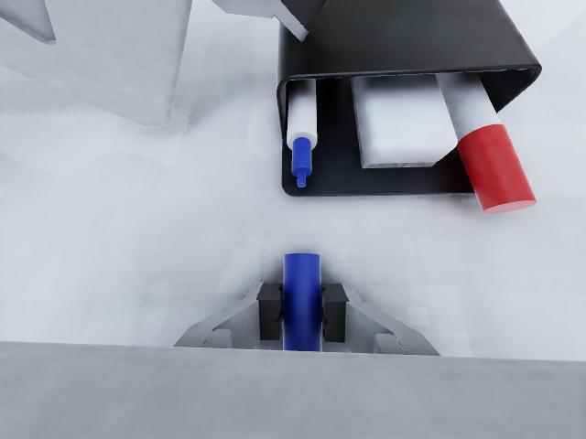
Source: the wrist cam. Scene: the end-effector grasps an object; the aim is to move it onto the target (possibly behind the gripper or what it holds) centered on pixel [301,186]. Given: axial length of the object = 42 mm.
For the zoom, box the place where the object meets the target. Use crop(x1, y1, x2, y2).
crop(180, 100, 400, 320)
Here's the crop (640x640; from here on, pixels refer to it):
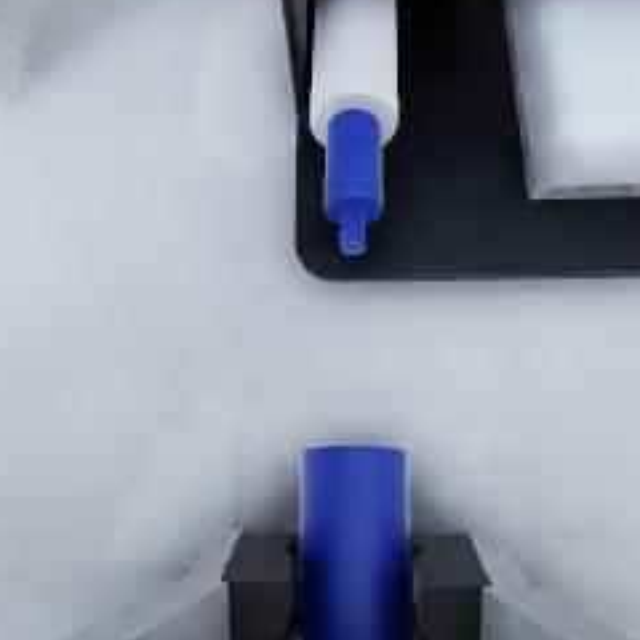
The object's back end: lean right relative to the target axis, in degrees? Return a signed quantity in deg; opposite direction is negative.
0
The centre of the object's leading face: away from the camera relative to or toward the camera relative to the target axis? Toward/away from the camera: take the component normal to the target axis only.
away
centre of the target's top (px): [352, 250]
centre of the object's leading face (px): [354, 452]
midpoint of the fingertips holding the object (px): [354, 566]
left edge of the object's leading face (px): [300, 452]
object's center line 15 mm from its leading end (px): [354, 542]
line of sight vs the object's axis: 84 degrees
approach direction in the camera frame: [0.01, -0.95, 0.30]
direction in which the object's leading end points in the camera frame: [0.01, -0.95, 0.31]
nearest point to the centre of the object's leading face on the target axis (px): [354, 447]
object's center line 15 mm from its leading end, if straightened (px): [354, 542]
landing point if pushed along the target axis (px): [352, 271]
